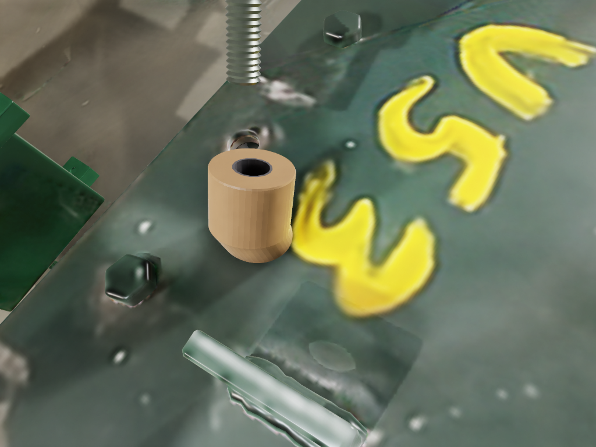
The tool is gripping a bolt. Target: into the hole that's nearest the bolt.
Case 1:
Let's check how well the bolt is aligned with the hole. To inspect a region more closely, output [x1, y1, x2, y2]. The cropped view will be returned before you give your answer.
[30, 0, 320, 290]
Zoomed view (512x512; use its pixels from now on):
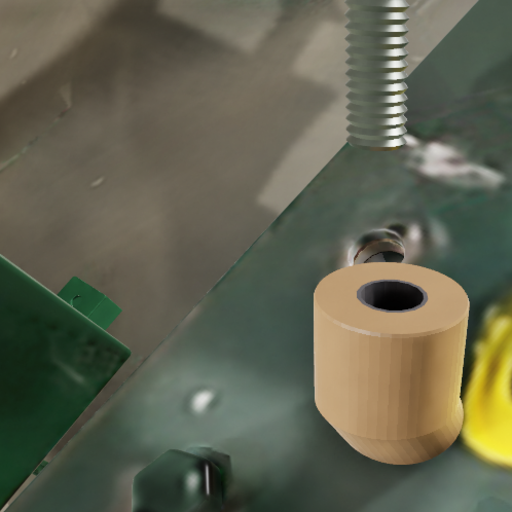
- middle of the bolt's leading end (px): (376, 145)
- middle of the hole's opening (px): (392, 295)
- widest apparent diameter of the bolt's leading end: 61 px
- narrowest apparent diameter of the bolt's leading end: 13 px
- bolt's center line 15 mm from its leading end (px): (376, 39)
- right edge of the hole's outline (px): (424, 297)
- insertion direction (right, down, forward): [-0.10, 0.82, 0.56]
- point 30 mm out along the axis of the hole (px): (400, 123)
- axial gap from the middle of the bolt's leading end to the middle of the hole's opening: 27 mm
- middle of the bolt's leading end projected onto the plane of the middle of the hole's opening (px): (371, 301)
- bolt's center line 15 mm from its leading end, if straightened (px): (379, 41)
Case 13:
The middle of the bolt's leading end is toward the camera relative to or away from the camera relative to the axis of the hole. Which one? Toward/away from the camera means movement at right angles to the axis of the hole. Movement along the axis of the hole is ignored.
toward
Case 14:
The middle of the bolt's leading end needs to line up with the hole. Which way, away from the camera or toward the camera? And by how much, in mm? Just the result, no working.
away, 3 mm
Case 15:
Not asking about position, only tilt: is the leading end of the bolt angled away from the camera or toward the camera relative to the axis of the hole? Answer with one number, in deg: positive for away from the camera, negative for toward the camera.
-5
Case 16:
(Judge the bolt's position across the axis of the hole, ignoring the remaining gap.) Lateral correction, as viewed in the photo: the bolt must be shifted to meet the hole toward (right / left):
Right
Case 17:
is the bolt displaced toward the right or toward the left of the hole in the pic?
toward the left
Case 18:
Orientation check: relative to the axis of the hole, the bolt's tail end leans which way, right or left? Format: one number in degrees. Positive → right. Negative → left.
-2
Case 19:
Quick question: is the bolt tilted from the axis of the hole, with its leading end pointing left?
no
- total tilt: 6°
